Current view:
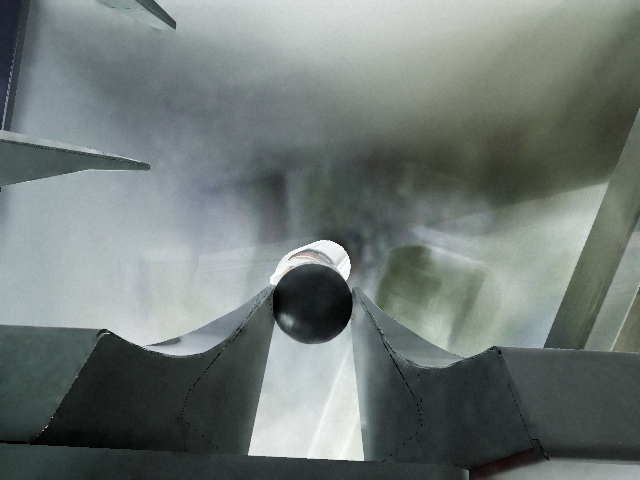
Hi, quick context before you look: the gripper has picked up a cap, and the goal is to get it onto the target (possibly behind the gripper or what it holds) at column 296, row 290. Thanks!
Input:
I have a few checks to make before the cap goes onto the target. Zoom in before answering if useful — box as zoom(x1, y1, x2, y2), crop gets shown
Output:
zoom(250, 200, 400, 350)
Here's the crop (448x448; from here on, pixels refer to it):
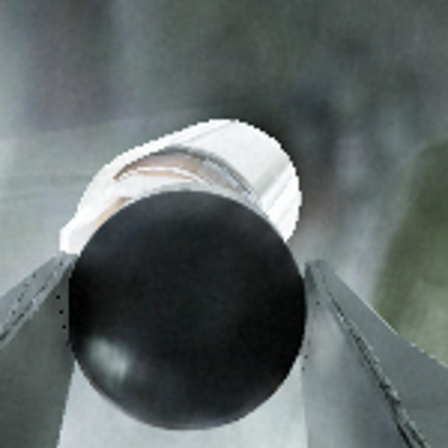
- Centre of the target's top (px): (138, 269)
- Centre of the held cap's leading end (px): (189, 290)
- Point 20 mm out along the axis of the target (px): (105, 299)
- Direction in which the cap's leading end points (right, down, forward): [0.01, 0.02, 1.00]
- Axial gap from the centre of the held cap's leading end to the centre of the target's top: 5.9 mm
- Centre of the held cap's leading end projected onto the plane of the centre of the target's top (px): (196, 282)
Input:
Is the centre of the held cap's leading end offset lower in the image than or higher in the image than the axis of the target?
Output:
Lower
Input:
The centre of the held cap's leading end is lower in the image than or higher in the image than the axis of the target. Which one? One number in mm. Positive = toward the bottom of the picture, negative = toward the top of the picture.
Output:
1.8
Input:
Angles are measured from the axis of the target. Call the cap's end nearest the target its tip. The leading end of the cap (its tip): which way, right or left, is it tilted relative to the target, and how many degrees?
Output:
Left, 10°
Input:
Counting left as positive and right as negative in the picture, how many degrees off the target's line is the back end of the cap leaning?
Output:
-10°
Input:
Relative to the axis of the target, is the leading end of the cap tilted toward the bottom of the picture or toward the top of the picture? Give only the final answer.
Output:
Down
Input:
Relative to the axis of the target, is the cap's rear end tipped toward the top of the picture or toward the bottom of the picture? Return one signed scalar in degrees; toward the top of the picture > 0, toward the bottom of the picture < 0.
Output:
5
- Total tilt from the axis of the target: 11°
